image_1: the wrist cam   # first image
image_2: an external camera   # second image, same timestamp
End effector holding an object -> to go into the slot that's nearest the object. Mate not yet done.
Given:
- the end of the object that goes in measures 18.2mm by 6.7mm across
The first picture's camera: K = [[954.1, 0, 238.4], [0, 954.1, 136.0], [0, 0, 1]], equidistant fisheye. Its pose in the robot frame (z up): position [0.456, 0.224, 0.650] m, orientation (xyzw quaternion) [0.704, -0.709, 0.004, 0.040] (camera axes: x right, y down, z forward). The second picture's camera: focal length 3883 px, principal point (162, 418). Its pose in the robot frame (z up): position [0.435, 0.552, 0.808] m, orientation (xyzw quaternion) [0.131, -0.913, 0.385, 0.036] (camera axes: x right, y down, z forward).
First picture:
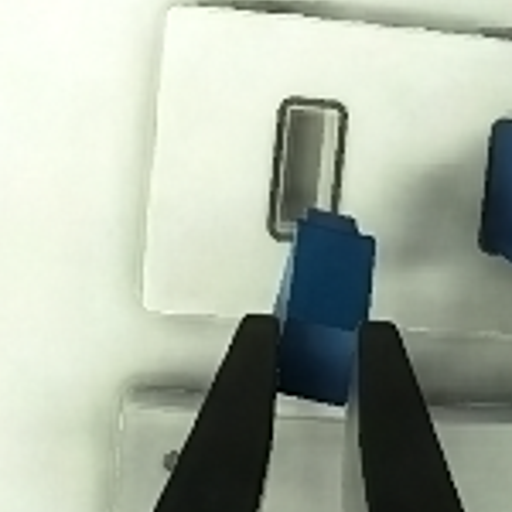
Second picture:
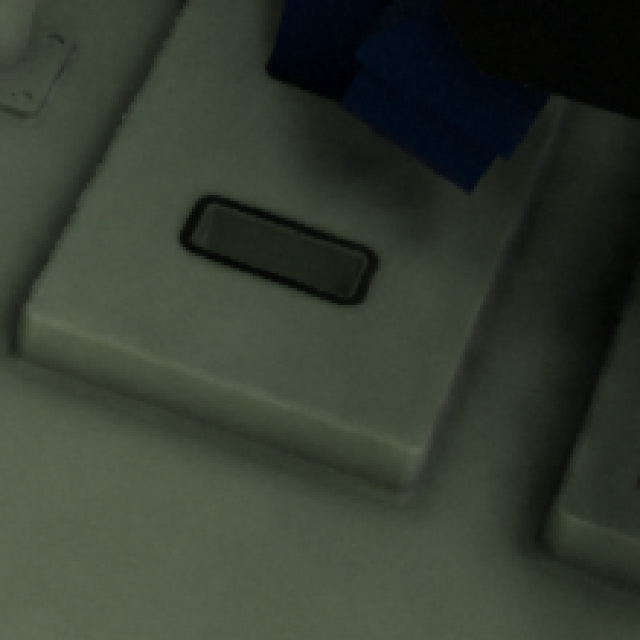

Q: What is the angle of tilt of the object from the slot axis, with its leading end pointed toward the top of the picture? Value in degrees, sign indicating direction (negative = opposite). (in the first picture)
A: 12
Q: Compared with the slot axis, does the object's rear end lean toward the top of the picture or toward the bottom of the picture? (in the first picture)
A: Down
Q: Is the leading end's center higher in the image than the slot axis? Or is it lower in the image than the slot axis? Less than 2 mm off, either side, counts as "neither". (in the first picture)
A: Lower
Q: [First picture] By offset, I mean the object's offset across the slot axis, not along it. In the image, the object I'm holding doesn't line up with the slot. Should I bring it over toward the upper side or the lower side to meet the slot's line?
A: upper
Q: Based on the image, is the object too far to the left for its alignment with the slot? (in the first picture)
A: Yes
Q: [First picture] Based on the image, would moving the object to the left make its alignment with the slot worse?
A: Yes
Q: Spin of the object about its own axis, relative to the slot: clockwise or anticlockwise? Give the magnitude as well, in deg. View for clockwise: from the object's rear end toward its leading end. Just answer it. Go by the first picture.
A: Clockwise, 8°
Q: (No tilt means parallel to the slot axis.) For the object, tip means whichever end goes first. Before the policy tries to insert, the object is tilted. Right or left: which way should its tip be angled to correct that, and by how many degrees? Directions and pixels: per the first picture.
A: Left, 7 degrees
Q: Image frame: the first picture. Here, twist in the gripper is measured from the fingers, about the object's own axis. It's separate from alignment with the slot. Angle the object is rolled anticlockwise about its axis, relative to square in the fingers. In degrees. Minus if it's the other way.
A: -10
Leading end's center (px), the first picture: (314, 273)
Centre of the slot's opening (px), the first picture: (307, 171)
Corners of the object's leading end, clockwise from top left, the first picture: (307, 206), (356, 218), (321, 336), (274, 325)
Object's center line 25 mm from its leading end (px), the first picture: (315, 360)
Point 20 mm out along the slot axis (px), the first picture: (326, 183)
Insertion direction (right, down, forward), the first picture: [-0.06, -0.05, 1.00]
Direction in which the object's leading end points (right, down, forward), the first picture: [0.07, -0.25, 0.96]
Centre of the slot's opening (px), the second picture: (279, 249)
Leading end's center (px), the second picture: (415, 133)
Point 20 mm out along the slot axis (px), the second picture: (312, 124)
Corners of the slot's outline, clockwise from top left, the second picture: (212, 204), (365, 257), (348, 296), (193, 242)
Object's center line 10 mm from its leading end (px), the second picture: (449, 81)
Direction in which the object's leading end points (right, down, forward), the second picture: [-0.33, 0.53, 0.78]
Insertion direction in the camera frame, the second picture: [-0.17, 0.69, 0.70]
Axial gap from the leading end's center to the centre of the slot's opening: 24.8 mm
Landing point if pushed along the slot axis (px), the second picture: (371, 288)
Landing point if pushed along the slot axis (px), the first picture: (293, 244)
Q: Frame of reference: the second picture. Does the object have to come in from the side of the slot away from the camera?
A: No
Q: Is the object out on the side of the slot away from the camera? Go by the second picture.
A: No
